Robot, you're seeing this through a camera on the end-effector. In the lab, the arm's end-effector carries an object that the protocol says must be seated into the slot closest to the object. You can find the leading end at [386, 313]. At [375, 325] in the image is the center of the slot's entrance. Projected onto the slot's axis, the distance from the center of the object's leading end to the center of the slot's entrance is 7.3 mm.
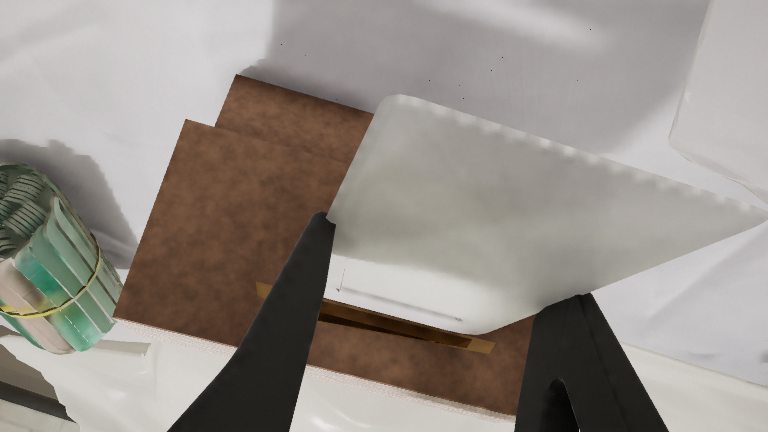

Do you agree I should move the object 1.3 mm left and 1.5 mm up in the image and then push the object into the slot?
No. That move goes the wrong way. Tilt the object's back end 3° left, pivoting on its leading end. Move the object 1.3 mm left and 1.5 mm down in the image. Then guide it straight in.
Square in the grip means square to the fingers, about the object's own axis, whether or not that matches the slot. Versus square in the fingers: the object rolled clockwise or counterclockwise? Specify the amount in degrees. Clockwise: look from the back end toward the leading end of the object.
0°
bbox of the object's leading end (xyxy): [309, 291, 460, 334]
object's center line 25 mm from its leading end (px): [418, 290]
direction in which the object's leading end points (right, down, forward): [-0.24, 0.32, 0.92]
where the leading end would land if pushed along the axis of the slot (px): [380, 318]
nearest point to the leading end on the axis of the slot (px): [380, 320]
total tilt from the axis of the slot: 4°
